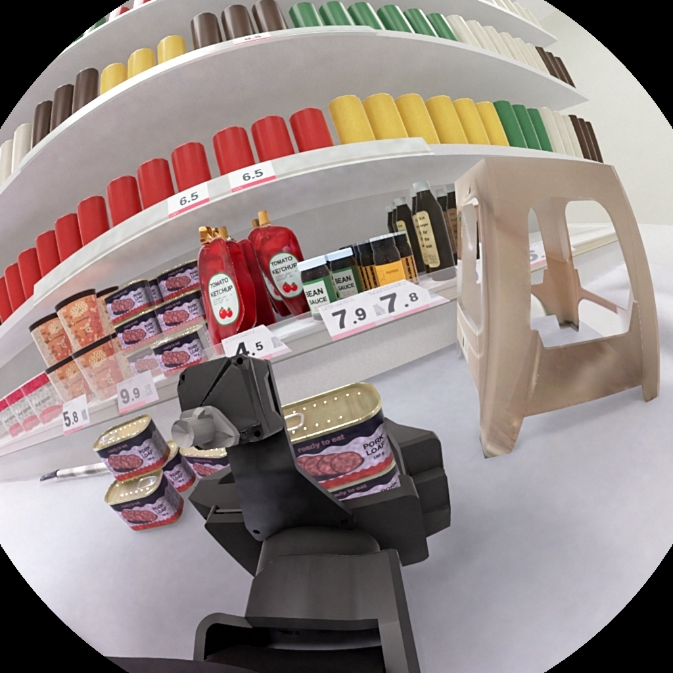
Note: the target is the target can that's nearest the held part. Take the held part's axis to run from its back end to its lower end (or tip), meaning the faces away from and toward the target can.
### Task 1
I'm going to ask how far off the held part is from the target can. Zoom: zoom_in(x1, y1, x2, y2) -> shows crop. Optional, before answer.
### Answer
zoom_in(210, 360, 440, 590)
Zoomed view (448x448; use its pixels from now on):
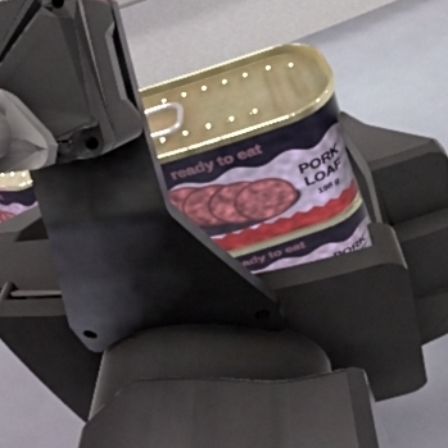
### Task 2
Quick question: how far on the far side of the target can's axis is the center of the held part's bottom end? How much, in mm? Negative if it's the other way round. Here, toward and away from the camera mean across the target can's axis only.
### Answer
-6.2
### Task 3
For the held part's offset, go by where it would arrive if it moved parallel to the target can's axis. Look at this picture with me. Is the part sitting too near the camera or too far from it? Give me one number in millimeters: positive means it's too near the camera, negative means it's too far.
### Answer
+6.2 mm
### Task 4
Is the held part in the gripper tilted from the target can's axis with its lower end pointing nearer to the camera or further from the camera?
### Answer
Nearer
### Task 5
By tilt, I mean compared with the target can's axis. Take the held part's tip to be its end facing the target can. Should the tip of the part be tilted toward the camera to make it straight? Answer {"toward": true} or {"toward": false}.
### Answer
{"toward": false}
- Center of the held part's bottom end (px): (250, 207)
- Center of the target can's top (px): (252, 199)
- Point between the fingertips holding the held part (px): (225, 155)
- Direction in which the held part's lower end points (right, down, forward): [0.30, 0.92, 0.26]
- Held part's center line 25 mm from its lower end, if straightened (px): (233, 167)
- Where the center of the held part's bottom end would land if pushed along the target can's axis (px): (251, 210)
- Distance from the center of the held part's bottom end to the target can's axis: 6.7 mm
